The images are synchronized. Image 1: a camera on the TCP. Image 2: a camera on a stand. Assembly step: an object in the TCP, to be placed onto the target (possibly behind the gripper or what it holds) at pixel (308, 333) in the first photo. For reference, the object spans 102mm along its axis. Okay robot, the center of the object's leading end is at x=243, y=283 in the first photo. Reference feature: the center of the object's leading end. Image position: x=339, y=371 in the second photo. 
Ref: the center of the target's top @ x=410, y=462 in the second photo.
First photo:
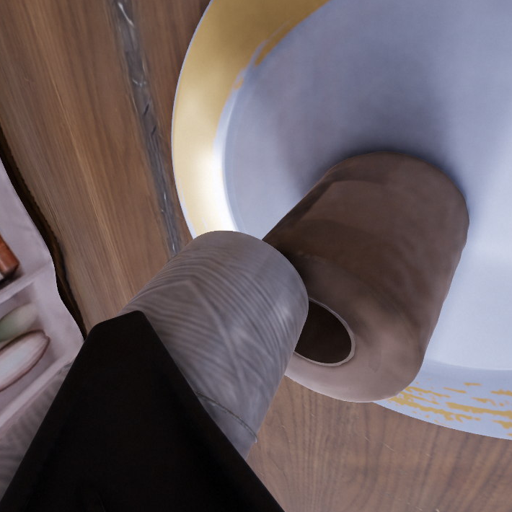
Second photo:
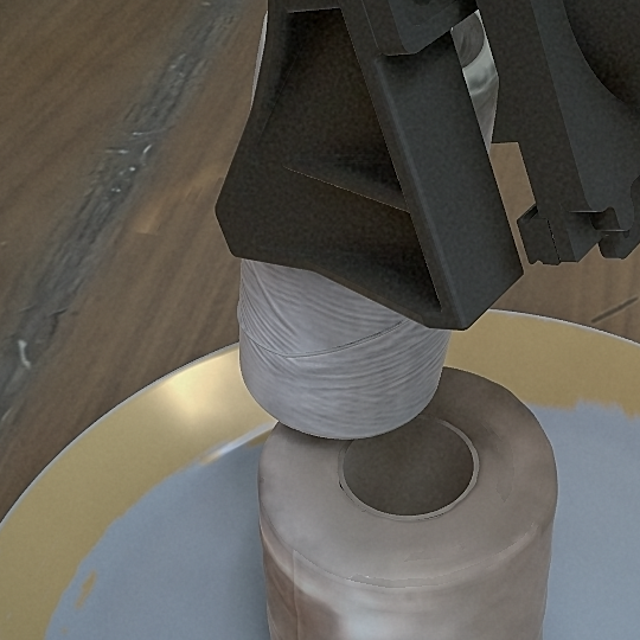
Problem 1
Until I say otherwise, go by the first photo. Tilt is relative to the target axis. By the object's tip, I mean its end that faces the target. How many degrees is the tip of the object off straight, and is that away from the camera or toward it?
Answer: 3.3°, away from the camera

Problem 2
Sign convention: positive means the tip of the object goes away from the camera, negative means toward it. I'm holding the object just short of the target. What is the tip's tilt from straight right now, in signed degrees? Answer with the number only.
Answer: 3.3

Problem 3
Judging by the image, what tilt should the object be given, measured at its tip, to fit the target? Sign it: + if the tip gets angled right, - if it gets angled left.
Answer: 6.2°

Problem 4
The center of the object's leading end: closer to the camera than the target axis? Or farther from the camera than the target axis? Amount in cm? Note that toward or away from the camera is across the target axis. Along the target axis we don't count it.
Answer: 0.8 cm closer

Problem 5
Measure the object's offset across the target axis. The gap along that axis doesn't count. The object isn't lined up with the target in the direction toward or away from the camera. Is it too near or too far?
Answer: Too near
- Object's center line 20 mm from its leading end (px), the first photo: x=217, y=321
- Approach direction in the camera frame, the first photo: [0.61, -0.55, 0.57]
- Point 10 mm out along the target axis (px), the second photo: x=410, y=433
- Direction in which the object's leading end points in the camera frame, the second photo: [-0.18, 0.74, 0.64]
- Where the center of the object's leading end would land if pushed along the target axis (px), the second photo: x=340, y=390
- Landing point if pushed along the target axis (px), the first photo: x=252, y=273

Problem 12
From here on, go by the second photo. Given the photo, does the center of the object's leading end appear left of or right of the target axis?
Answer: Left
